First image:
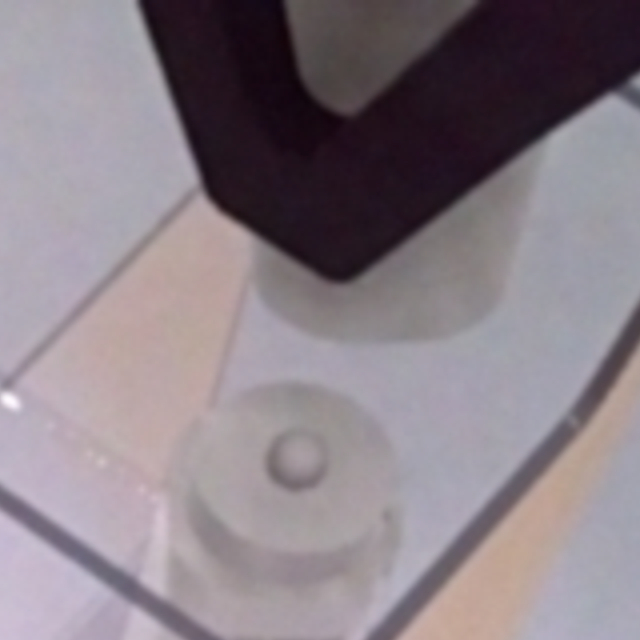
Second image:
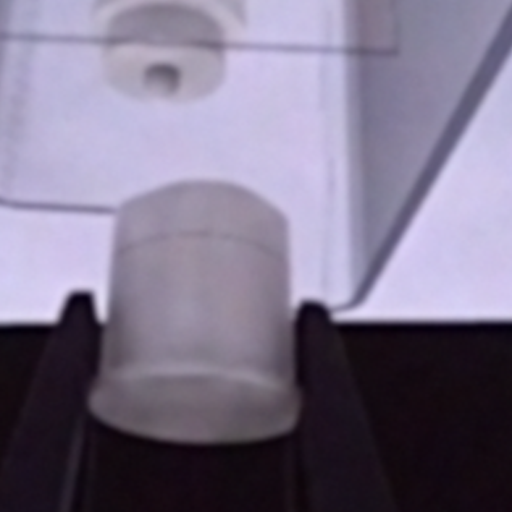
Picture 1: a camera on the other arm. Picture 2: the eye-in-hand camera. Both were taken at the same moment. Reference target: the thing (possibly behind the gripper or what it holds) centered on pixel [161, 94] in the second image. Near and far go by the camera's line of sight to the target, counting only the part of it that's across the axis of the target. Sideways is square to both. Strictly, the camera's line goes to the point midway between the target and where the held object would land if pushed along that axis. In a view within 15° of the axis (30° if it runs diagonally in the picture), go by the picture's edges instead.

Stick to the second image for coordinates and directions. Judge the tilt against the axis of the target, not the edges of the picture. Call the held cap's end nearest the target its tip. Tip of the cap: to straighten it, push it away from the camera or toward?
Toward
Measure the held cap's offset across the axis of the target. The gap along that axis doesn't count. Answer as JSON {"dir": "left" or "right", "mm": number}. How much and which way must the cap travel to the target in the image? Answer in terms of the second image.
{"dir": "left", "mm": 6.8}
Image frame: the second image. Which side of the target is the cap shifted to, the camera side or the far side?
The camera side, 2.0 mm.
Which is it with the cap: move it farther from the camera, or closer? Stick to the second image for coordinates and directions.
Move it farther from the camera, 2.0 mm.
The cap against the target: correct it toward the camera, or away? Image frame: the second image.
away
